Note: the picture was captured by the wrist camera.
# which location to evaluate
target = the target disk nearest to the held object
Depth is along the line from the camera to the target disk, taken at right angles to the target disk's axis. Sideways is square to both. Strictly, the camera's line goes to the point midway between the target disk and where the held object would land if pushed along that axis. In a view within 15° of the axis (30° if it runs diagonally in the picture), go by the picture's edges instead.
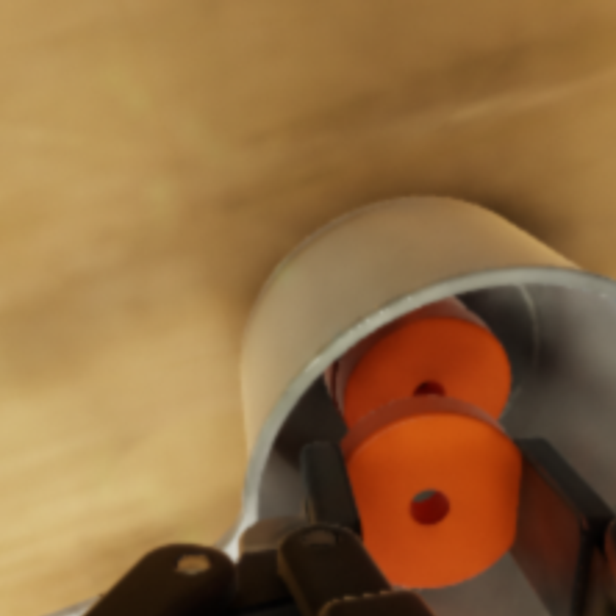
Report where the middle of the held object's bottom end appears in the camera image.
(420, 482)
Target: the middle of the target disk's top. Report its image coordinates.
(428, 396)
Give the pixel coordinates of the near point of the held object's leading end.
(378, 406)
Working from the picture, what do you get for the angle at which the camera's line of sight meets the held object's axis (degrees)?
28 degrees
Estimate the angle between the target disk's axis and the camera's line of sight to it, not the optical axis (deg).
35 degrees
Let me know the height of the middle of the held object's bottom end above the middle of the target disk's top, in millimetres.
25 mm
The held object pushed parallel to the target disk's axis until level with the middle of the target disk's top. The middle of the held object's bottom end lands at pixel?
(388, 417)
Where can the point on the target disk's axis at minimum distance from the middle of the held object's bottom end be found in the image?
(465, 460)
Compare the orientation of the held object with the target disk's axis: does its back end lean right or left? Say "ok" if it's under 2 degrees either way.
ok
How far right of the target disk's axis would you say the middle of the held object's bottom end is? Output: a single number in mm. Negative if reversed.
-10
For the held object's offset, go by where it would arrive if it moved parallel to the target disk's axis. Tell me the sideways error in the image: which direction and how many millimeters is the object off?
Left, 10 mm
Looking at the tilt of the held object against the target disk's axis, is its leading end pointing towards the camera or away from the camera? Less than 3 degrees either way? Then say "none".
away
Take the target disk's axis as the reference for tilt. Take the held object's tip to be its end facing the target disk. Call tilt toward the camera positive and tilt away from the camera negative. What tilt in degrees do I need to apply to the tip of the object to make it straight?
+11°
